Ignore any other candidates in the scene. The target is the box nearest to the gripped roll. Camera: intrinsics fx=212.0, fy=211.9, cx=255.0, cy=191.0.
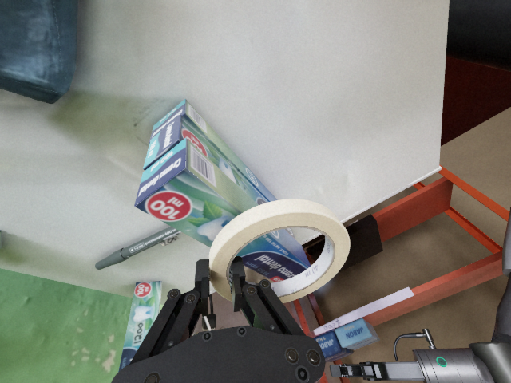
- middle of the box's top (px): (251, 249)
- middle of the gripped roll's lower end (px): (277, 253)
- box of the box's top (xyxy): [131, 167, 313, 286]
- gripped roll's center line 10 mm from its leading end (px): (281, 263)
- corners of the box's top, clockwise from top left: (131, 207), (185, 167), (313, 270), (281, 286)
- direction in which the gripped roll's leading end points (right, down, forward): [-0.18, -0.55, 0.81]
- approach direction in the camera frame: [-0.22, -0.66, 0.72]
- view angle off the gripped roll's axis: 53 degrees
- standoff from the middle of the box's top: 10 mm
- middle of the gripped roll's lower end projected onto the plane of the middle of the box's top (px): (273, 242)
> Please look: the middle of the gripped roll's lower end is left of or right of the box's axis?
right
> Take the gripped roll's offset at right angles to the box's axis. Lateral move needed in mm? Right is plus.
-19 mm
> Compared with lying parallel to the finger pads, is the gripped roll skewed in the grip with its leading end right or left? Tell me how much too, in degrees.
0 degrees
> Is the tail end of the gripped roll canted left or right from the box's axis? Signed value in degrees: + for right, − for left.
-1
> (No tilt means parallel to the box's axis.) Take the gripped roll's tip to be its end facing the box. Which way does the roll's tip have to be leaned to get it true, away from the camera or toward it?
Toward
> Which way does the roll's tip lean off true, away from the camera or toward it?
Away
